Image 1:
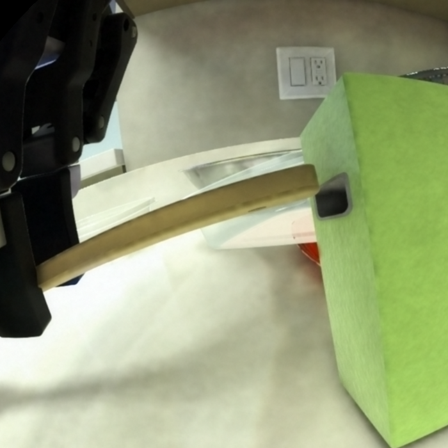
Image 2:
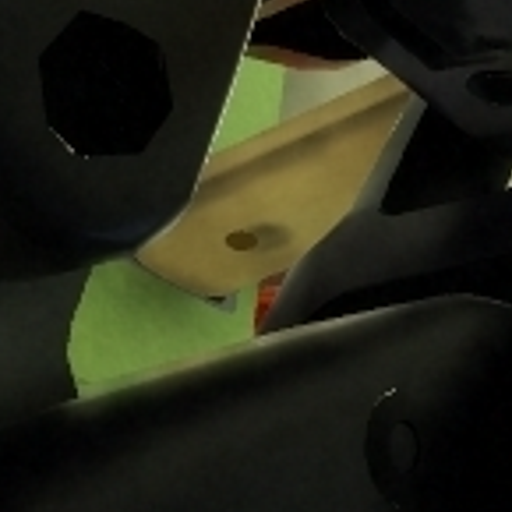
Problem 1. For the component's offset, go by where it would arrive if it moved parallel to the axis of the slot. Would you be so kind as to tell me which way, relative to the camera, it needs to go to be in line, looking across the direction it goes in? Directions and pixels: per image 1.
Away from the camera

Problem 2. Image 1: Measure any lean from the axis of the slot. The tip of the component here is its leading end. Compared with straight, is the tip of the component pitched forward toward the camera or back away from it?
The tip is pitched forward toward the camera.

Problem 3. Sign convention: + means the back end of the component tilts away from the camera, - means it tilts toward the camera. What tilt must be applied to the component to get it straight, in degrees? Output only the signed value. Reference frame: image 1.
-6

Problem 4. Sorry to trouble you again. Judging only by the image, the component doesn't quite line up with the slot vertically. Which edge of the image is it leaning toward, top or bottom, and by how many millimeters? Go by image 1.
Top, 5.1 mm

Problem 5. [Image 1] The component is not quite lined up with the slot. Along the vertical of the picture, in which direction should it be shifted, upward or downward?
Downward

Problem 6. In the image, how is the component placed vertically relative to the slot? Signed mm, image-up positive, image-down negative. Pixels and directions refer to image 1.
+5.1 mm

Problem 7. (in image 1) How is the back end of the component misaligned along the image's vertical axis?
Tilted down

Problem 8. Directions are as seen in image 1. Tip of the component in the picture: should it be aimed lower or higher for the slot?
lower

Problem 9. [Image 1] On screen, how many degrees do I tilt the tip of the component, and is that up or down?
4°, down
